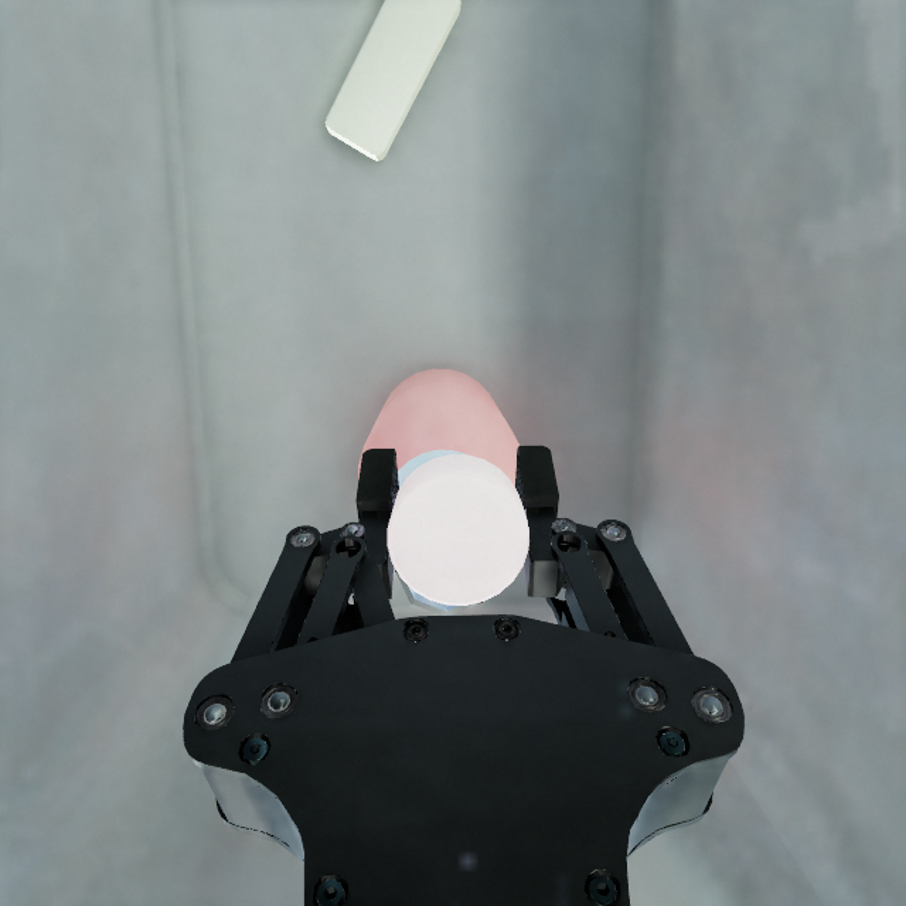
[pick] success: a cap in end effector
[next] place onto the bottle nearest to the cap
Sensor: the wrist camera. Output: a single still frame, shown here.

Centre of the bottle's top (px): (446, 569)
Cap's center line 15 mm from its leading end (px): (458, 538)
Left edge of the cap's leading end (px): (392, 522)
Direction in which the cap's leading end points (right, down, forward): [0.00, -0.20, 0.98]
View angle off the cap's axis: 17°
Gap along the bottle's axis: 4.1 mm
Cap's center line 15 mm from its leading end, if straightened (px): (460, 538)
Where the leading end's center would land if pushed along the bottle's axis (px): (457, 512)

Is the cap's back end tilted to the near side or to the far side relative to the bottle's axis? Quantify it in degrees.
0°

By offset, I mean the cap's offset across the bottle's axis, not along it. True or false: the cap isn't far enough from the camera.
True

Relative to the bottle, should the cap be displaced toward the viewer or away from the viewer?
Away from the viewer
